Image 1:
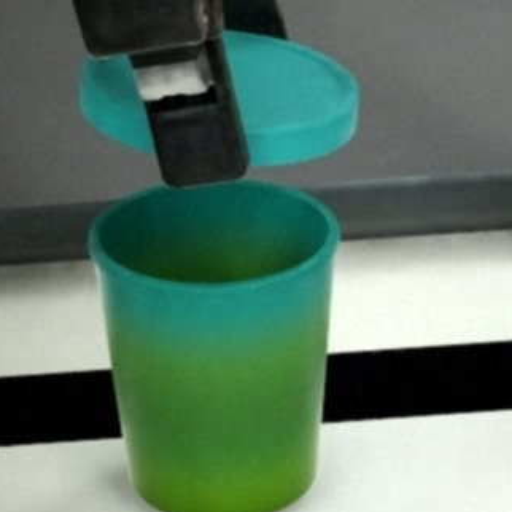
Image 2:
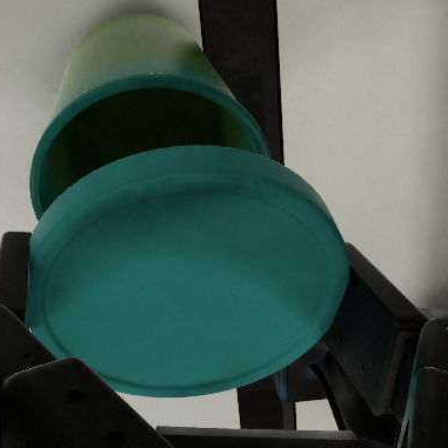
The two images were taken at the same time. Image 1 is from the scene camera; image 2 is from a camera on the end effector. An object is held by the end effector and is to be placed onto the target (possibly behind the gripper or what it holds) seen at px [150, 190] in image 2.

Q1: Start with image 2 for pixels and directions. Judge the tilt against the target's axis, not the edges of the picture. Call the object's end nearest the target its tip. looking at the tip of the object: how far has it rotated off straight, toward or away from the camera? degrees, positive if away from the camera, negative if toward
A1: -6°
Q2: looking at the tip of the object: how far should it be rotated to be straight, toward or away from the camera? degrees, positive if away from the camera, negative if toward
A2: +6°
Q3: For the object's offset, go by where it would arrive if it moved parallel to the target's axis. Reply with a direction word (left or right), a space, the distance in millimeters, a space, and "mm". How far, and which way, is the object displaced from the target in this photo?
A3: right 3.9 mm
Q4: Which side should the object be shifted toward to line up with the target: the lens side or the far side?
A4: the lens side
